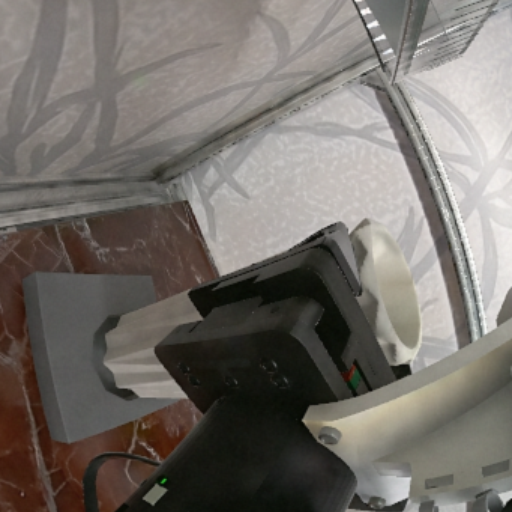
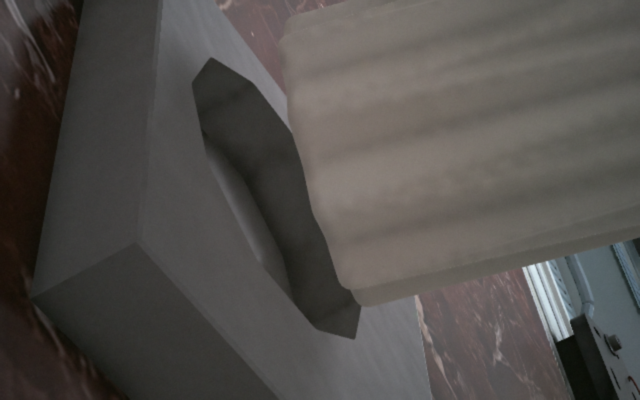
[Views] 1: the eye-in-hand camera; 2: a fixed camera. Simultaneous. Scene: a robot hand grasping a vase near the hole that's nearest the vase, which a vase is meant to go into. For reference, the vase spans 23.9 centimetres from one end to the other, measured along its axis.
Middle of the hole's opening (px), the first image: (128, 356)
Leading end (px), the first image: (141, 354)
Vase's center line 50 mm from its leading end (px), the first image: (170, 349)
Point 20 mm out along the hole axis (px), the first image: (142, 354)
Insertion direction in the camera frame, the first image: [-0.79, 0.39, 0.48]
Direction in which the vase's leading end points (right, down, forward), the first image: [-0.61, 0.42, 0.67]
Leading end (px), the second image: (319, 164)
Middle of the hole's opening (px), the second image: (282, 197)
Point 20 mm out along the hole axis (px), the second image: (343, 164)
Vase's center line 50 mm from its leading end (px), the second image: (495, 117)
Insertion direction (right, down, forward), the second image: [-0.85, 0.45, 0.27]
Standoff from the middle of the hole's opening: 1.44 cm
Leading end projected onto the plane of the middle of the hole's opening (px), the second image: (275, 188)
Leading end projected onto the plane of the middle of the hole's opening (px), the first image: (131, 355)

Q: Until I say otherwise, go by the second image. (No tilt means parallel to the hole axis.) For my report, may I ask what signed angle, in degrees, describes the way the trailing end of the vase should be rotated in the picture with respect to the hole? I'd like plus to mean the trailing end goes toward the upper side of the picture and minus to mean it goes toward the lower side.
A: +13°

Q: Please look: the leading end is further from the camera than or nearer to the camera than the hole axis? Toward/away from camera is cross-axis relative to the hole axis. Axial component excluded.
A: Nearer

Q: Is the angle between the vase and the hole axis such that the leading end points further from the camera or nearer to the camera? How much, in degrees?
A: Nearer, 8°

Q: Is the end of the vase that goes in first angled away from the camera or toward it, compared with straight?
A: toward

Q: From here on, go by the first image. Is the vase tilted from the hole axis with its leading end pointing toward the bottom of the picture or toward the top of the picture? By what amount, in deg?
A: 0°
